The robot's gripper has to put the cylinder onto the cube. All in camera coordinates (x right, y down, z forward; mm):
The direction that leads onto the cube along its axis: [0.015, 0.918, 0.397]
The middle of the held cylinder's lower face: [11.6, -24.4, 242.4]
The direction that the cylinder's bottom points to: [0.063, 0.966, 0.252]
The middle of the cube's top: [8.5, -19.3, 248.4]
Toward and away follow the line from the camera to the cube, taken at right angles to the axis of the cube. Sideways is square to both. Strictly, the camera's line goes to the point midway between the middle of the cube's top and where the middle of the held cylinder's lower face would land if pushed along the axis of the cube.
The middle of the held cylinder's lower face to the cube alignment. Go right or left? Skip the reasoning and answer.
Left
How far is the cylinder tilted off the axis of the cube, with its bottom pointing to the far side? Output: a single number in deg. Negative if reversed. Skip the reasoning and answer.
-9
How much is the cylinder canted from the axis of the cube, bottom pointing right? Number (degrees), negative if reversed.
+3
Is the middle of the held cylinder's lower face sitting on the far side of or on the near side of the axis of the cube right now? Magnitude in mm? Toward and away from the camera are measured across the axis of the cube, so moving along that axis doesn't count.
Near side, 3.3 mm
